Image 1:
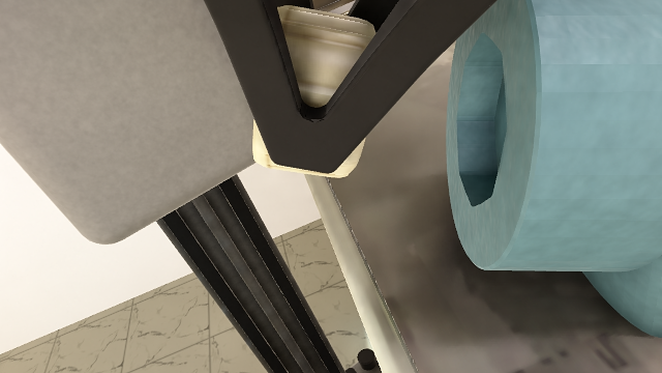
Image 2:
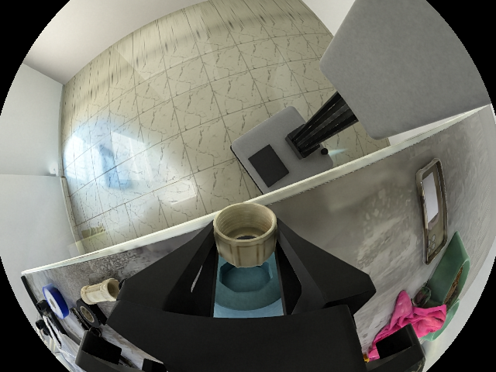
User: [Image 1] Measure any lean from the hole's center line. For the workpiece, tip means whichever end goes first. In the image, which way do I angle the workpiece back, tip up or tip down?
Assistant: Tip up
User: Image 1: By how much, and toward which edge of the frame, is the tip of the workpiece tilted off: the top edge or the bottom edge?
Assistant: 9° toward the bottom edge
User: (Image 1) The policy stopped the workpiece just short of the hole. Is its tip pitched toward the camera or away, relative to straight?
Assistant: Its tip is pitched away from the camera.
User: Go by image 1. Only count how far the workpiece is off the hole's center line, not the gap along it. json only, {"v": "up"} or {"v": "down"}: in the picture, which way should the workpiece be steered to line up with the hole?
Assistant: {"v": "down"}
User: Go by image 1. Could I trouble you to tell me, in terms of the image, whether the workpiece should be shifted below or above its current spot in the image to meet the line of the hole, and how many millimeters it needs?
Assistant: Below, 4.8 mm
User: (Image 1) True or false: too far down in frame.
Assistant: False
